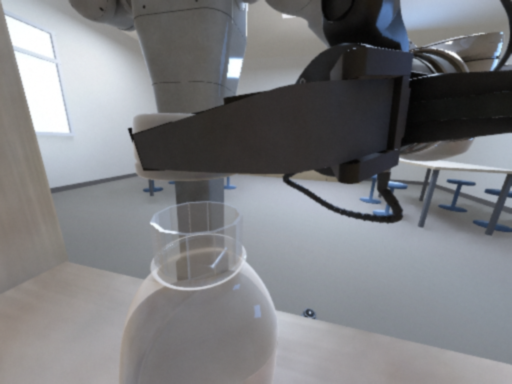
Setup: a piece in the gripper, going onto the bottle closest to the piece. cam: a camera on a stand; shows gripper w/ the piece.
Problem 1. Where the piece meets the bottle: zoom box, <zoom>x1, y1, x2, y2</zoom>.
<zoom>70, 130, 270, 330</zoom>
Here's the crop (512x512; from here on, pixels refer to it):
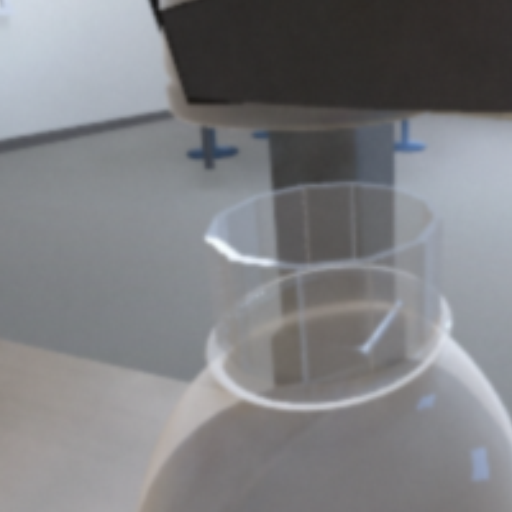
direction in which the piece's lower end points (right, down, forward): [-0.02, 0.96, 0.27]
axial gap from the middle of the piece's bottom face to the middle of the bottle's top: 16.6 mm
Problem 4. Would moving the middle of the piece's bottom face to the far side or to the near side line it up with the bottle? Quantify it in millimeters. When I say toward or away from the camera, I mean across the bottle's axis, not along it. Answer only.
near side, 8.4 mm
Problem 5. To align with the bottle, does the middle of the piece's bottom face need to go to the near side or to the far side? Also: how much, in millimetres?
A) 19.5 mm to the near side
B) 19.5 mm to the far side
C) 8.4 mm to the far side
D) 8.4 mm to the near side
D
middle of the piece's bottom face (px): (315, 104)
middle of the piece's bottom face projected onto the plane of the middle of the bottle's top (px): (320, 199)
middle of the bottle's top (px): (331, 216)
